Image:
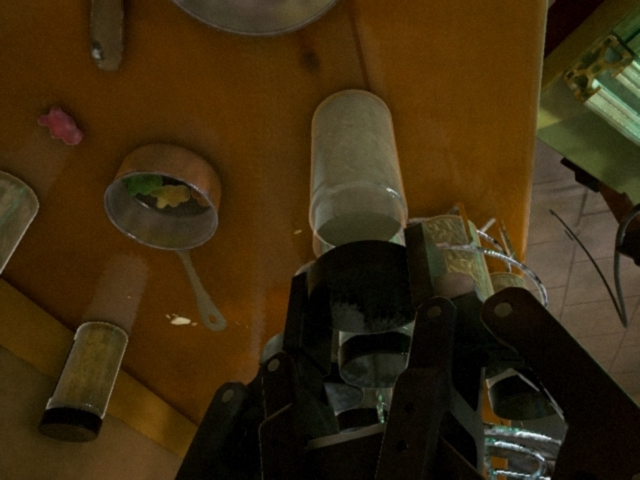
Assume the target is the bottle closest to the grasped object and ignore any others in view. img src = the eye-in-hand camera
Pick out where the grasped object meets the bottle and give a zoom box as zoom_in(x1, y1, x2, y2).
zoom_in(270, 160, 480, 370)
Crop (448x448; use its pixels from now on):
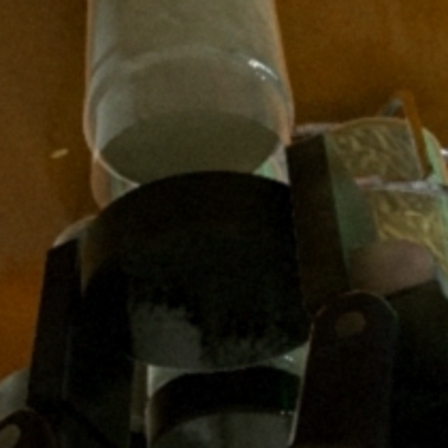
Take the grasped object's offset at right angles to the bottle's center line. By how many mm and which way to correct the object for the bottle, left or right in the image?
1.5 mm left
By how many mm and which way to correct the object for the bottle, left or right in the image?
1.5 mm left
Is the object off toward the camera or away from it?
toward
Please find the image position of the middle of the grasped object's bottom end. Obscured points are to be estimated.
[205, 251]
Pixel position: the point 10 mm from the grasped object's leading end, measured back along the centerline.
[210, 297]
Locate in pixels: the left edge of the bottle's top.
[98, 140]
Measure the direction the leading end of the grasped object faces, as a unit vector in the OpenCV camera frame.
[-0.01, -0.75, 0.66]
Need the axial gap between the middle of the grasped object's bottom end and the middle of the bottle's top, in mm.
32.3
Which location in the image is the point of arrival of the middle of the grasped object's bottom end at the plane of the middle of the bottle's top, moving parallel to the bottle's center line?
[195, 123]
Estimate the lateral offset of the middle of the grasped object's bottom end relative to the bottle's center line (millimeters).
3.2
